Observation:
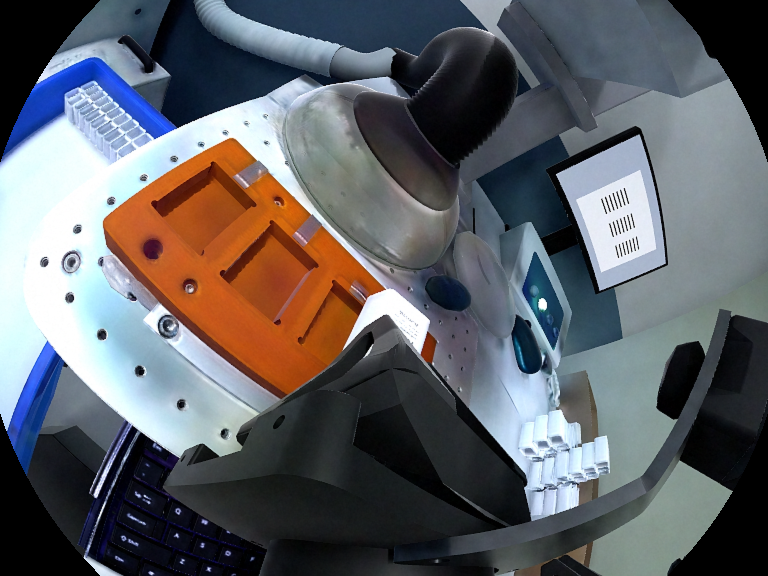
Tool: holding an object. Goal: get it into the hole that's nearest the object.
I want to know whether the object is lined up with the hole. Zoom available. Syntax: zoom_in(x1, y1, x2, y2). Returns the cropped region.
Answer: zoom_in(250, 210, 490, 450)
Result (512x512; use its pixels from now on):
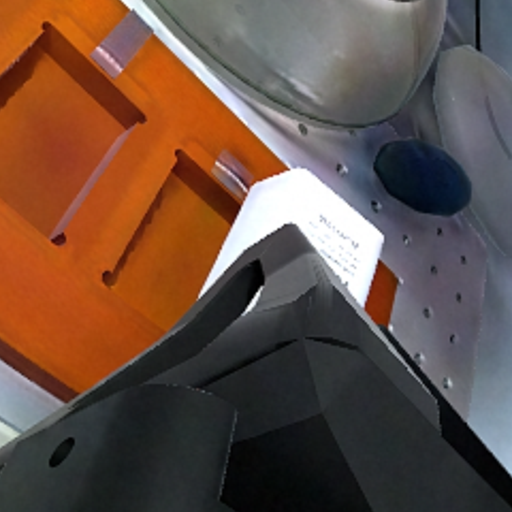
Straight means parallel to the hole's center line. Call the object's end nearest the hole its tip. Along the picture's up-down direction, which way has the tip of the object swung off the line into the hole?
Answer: Upward
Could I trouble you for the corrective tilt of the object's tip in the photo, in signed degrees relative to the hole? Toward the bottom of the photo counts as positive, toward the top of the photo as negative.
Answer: +5°
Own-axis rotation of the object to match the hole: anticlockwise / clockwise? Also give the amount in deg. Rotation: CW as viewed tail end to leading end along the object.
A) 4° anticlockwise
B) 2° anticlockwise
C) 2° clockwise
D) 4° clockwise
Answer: D
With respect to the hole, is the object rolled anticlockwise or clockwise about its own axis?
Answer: anticlockwise
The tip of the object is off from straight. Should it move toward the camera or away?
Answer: toward
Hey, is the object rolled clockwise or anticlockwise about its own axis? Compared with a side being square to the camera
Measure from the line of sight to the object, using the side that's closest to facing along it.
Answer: clockwise
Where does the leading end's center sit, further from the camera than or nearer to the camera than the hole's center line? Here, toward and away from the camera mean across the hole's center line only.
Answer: further
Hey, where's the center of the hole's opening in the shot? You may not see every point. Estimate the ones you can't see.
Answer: [194, 253]
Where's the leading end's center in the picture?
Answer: [262, 290]
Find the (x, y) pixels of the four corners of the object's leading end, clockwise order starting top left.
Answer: [249, 184], [331, 249], [276, 396], [176, 338]
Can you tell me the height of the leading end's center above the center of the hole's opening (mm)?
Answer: 11.3
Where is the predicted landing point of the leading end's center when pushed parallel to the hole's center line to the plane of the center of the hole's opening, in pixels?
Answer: [234, 297]
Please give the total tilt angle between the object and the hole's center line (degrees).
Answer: 10
